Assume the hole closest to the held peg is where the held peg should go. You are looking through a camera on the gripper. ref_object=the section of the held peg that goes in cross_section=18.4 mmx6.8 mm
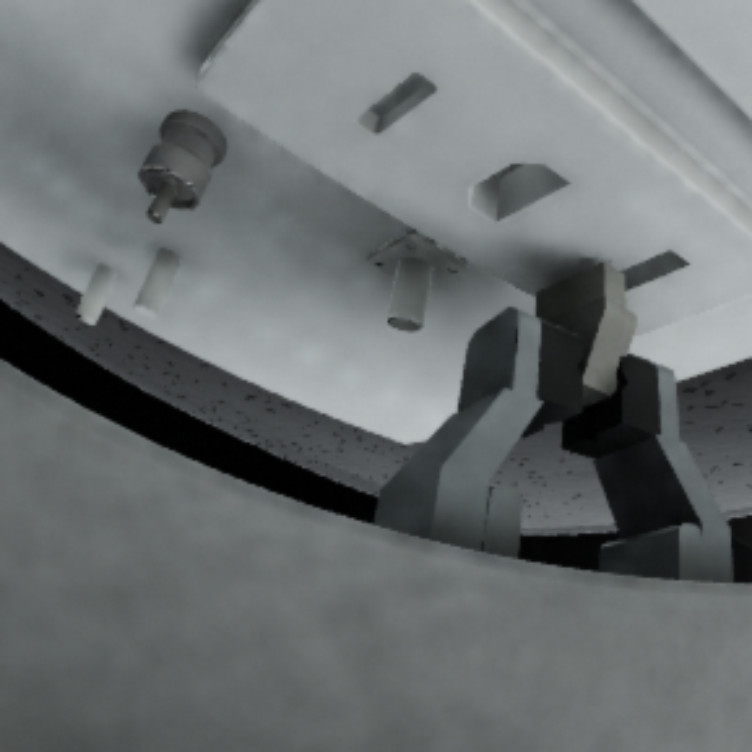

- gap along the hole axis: 2 mm
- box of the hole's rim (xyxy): [594, 250, 691, 295]
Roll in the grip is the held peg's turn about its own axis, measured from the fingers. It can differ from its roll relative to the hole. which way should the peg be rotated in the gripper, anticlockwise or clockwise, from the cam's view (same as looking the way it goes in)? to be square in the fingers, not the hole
anticlockwise
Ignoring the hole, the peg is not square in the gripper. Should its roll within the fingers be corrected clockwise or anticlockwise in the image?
Anticlockwise
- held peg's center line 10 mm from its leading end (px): [579, 325]
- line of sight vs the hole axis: 60°
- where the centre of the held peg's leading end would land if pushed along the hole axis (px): [580, 275]
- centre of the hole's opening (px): [641, 274]
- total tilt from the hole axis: 3°
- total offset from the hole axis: 13 mm
